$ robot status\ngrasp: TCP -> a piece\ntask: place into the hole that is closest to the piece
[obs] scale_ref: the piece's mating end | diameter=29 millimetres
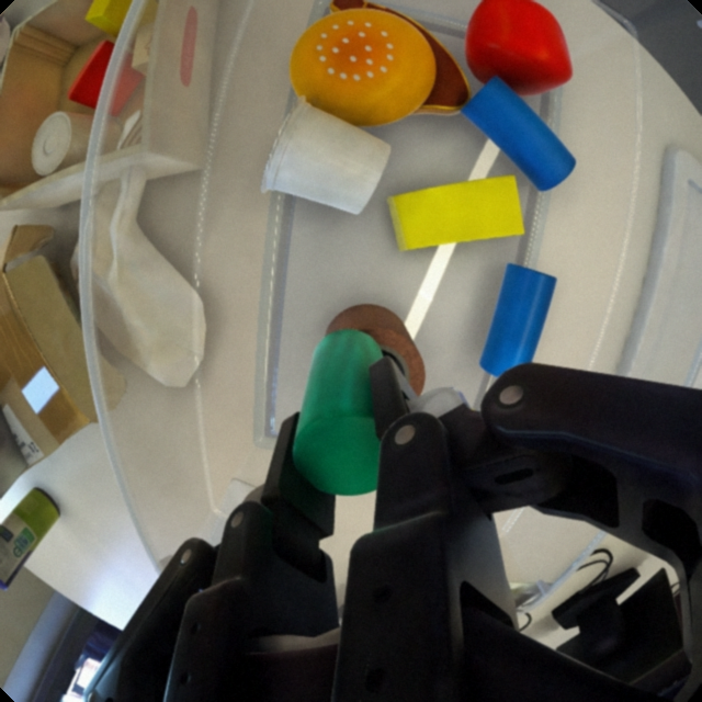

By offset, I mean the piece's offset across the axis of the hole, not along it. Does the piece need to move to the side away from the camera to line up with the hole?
Yes

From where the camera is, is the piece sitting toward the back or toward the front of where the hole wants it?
front

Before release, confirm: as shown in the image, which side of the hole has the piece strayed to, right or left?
Left
